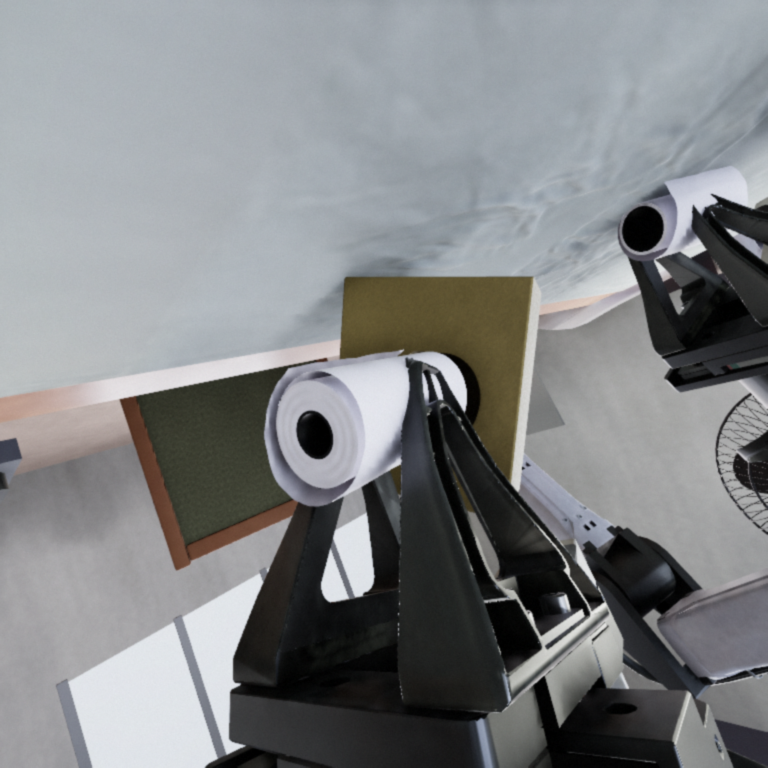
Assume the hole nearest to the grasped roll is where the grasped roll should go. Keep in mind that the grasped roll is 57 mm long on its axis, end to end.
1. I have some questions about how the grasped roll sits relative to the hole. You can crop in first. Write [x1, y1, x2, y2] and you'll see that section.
[280, 260, 550, 530]
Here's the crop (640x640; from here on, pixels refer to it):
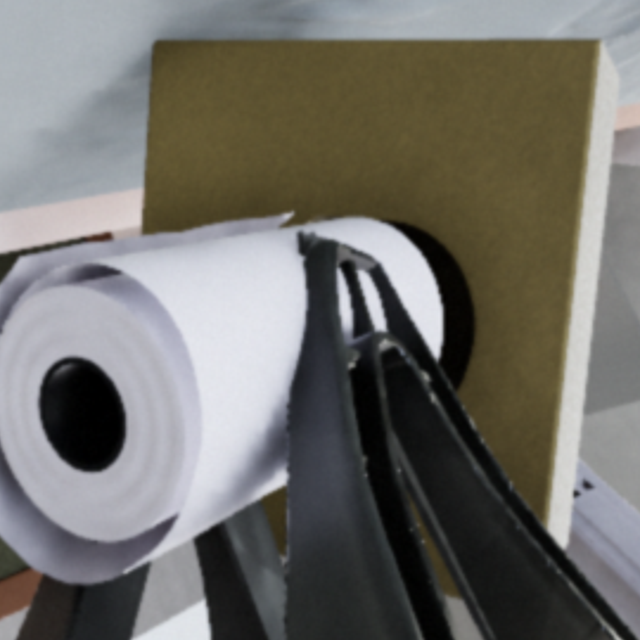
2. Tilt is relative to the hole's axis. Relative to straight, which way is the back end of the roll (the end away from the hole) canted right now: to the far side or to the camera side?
Far side
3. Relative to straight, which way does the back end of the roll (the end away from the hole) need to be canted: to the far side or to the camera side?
Camera side
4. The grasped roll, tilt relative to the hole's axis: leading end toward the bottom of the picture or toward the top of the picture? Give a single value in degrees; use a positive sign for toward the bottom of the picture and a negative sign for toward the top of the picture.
-1.5
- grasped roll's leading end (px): [332, 331]
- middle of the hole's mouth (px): [353, 338]
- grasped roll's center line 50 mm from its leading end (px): [112, 409]
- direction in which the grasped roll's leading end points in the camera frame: [0.55, -0.14, 0.82]
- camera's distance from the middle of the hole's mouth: 15.2 cm
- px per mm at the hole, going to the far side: 6.0
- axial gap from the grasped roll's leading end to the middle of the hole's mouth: 7.2 mm
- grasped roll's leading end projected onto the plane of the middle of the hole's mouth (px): [347, 326]
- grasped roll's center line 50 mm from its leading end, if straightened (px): [169, 378]
